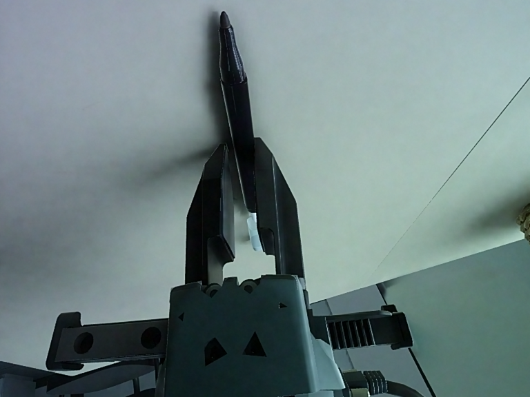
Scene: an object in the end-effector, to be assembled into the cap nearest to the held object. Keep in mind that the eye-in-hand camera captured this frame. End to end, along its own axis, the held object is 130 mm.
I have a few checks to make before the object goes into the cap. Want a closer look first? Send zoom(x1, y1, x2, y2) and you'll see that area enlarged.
zoom(210, 160, 310, 260)
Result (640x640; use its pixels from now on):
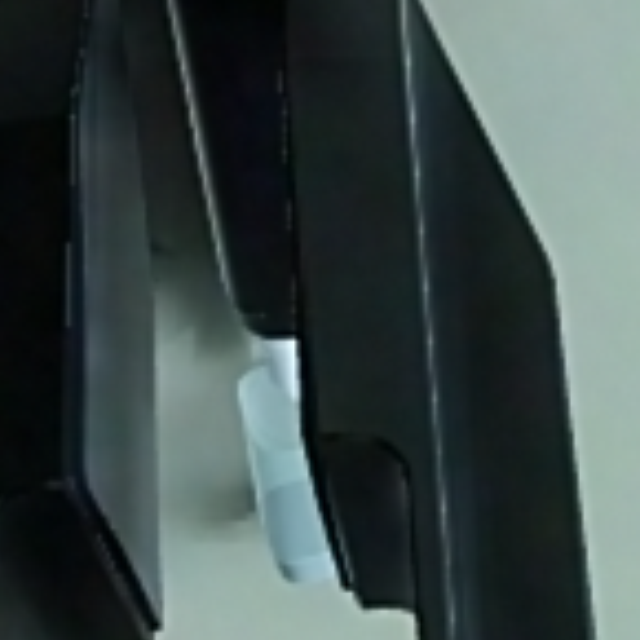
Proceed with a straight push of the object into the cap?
Yes. It's lined up and straight, so push it straight in.
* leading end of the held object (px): [295, 396]
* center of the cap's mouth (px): [293, 402]
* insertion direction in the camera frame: [0.04, 0.56, 0.83]
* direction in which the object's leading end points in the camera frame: [0.05, 0.56, 0.83]
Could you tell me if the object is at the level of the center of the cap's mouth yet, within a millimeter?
yes
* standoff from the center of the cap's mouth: 0.5 mm
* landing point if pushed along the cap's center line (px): [295, 398]
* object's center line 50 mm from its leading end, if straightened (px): [256, 90]
